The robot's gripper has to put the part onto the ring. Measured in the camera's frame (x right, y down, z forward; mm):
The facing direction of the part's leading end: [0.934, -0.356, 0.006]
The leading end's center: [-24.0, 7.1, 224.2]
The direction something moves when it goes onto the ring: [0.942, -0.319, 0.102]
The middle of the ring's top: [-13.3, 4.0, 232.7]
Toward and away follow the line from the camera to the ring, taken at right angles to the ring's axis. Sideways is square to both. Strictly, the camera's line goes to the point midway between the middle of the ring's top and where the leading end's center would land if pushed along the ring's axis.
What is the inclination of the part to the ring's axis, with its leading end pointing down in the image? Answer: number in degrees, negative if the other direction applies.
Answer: -2.2
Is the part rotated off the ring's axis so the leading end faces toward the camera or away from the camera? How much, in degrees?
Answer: toward, 5.5 deg
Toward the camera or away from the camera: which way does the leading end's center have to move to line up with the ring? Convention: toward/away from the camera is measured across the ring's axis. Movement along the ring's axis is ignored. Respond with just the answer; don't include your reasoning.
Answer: away
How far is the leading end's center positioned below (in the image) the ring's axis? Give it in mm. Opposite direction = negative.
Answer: -1
